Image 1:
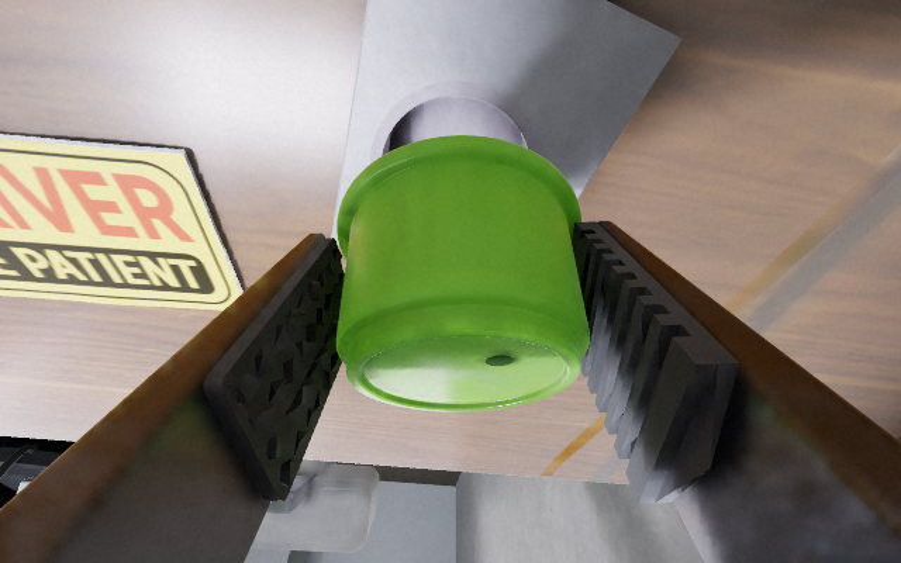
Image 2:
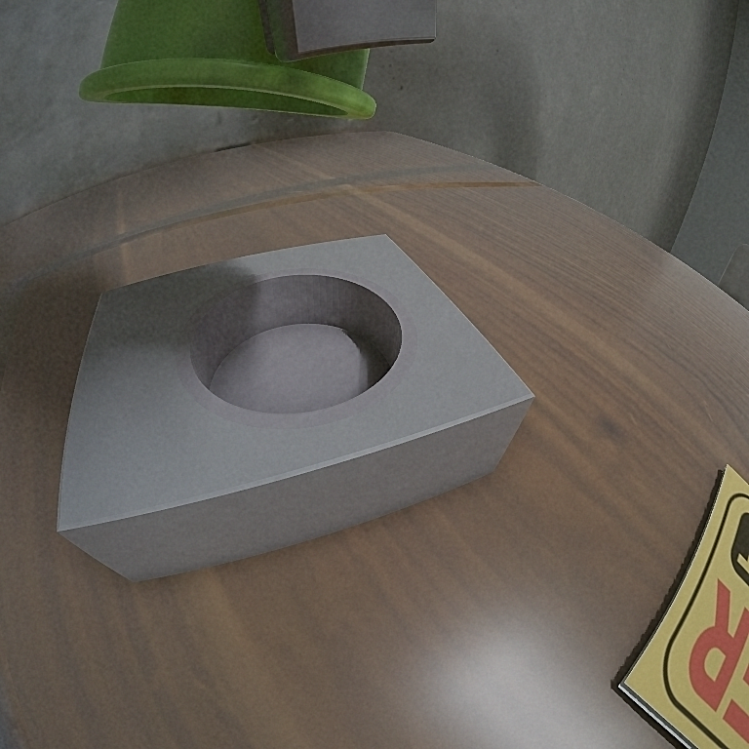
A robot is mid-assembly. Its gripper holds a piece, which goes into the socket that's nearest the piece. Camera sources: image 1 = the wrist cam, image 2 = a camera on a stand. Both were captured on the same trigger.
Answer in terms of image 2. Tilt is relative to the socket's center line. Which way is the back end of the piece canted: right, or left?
It's canted right.
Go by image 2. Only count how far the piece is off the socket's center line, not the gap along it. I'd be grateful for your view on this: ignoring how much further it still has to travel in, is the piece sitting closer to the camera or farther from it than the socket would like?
closer
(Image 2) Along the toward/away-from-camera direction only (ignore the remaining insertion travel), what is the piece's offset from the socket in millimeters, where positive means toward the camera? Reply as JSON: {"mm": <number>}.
{"mm": 3}
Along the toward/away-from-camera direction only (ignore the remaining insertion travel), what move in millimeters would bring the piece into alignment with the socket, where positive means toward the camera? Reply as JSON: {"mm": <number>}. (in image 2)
{"mm": -3}
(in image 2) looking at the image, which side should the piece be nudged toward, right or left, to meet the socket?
right
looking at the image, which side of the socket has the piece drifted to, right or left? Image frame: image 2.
left
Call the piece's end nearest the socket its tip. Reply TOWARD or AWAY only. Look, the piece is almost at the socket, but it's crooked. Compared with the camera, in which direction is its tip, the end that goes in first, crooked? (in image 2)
TOWARD
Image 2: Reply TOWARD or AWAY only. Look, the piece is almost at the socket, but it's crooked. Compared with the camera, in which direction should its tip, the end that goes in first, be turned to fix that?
AWAY
